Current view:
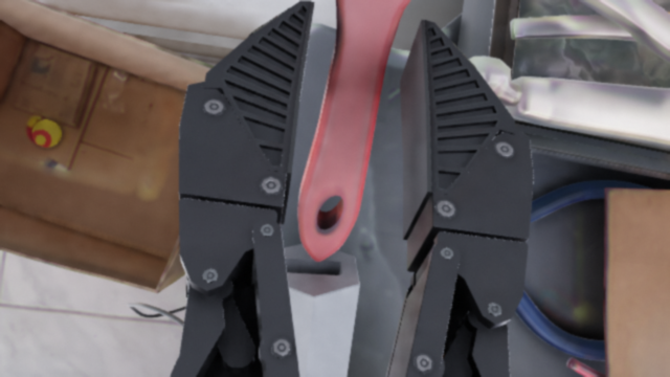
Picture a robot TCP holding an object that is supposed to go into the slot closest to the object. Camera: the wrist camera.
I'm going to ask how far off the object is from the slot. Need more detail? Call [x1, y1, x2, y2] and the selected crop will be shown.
[240, 50, 530, 340]
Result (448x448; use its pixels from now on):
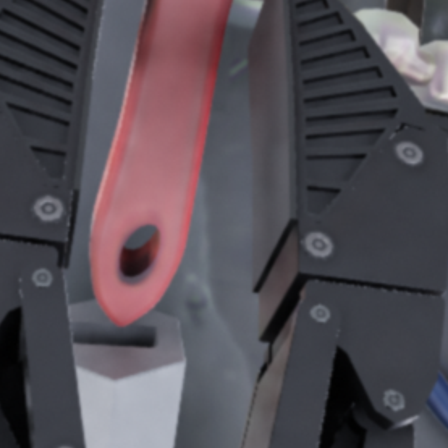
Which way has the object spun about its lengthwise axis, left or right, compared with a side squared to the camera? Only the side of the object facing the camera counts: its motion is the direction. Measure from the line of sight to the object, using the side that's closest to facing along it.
right
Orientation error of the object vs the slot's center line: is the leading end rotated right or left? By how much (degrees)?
left, 4 degrees
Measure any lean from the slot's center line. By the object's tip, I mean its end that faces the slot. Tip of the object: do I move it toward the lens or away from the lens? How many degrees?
Toward the lens, 17°
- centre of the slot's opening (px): (112, 334)
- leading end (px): (120, 316)
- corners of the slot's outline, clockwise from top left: (67, 321), (156, 326), (159, 348), (66, 343)
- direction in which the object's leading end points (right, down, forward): [-0.17, 0.75, 0.64]
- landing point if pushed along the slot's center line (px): (118, 334)
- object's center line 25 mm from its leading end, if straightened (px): (129, 235)
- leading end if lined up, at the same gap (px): (114, 316)
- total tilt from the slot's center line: 17 degrees
